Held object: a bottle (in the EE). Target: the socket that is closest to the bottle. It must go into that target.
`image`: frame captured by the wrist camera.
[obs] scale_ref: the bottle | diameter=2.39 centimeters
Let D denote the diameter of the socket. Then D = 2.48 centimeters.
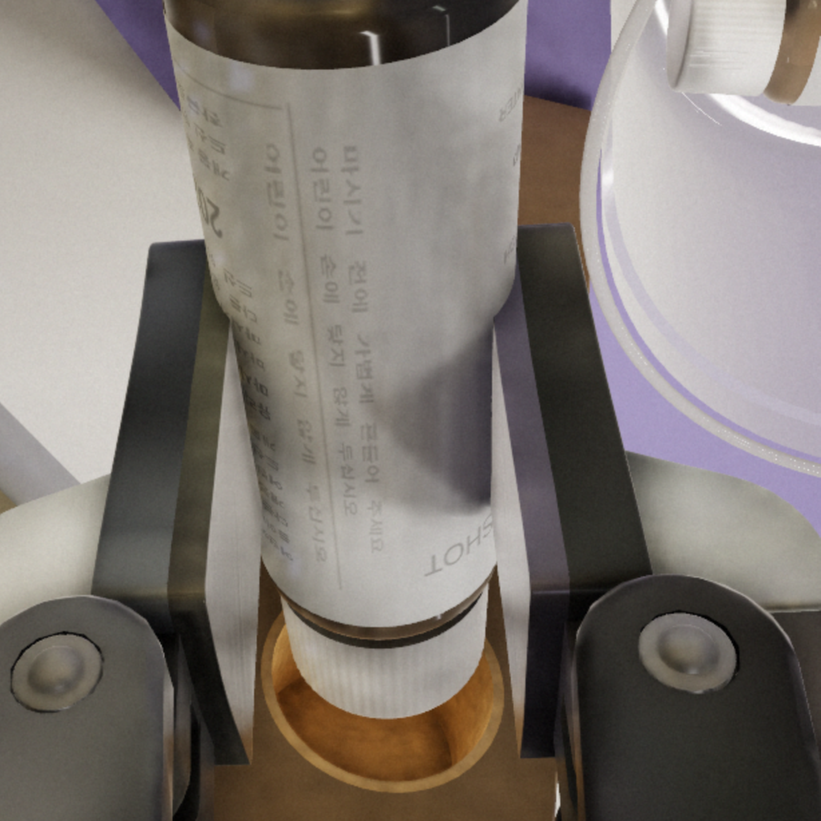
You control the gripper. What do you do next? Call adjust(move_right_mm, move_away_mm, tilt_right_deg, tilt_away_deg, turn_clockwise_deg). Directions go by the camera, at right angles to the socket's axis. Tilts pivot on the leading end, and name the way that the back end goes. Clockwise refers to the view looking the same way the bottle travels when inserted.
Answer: adjust(1.0, -2.1, 13, 1, 0)
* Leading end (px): (387, 638)
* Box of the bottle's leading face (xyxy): [291, 562, 484, 722]
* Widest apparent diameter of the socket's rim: 227 px
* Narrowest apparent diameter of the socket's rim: 192 px
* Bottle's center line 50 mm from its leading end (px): (362, 271)
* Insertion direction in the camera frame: [-0.14, 0.65, 0.75]
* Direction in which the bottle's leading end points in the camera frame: [0.09, 0.70, 0.71]
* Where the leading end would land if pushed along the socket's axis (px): (380, 657)
